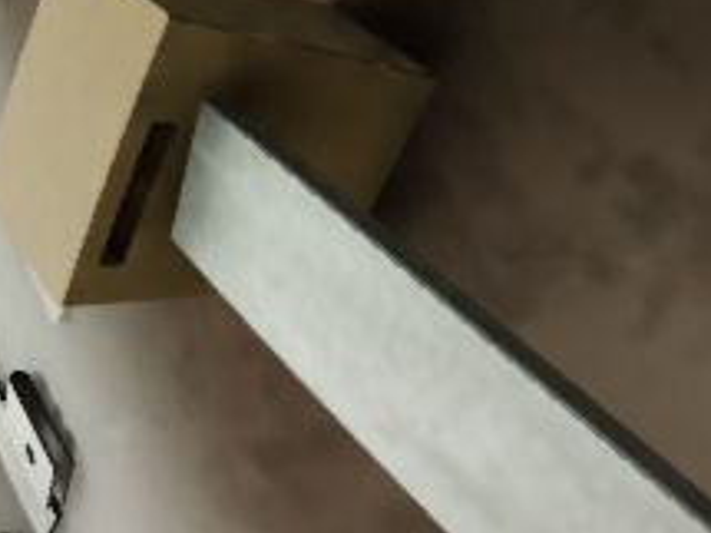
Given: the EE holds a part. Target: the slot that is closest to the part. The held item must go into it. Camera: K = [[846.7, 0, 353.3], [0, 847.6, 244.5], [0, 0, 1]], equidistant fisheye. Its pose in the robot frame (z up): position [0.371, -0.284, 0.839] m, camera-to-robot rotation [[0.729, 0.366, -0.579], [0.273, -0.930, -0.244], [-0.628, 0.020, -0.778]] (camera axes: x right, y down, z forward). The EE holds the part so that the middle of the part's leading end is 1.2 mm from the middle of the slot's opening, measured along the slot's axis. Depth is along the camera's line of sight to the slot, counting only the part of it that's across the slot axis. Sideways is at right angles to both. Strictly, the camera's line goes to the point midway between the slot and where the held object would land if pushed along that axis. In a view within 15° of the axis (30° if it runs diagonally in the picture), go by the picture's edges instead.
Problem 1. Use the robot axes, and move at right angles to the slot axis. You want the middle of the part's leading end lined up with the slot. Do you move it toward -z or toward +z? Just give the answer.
+z
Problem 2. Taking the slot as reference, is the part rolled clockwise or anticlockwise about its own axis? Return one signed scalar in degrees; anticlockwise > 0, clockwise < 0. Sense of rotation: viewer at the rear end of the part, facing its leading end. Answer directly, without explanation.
+9.5
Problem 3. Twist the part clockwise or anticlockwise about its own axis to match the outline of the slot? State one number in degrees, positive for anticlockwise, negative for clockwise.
-9.5
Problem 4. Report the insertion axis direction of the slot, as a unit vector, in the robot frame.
[-0.97, 0.23, 0.00]
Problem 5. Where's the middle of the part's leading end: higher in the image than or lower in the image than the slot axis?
higher
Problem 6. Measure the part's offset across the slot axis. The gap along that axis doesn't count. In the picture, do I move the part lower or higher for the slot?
Move it lower in the picture.
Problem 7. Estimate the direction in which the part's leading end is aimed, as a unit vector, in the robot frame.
[-0.98, 0.19, -0.08]
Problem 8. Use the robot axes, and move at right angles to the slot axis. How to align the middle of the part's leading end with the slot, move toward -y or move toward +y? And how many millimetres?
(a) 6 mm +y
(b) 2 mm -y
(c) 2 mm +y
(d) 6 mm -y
d
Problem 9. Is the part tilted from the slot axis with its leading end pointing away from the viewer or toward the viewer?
away
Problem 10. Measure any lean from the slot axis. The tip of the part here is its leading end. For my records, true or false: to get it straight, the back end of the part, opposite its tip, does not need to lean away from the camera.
False
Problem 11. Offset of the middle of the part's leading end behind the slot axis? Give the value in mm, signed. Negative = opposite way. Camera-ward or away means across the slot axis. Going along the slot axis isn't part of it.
+3
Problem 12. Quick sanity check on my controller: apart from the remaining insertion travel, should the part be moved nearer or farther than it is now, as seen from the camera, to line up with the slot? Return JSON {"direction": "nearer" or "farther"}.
{"direction": "nearer"}
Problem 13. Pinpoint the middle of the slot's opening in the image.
(136, 196)
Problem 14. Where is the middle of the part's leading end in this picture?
(195, 168)
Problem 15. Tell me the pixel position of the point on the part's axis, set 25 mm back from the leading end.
(288, 258)
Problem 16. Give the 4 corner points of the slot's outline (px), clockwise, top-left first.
(152, 120), (178, 123), (122, 265), (97, 266)
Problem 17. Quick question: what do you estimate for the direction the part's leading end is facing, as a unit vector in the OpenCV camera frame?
[-0.61, -0.53, 0.58]
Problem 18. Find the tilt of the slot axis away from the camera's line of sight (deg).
46.6°
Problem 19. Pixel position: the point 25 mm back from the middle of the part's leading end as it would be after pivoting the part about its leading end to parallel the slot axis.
(295, 264)
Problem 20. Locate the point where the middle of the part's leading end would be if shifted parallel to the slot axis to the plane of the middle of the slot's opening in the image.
(190, 164)
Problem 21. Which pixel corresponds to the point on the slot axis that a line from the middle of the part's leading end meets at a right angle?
(140, 201)
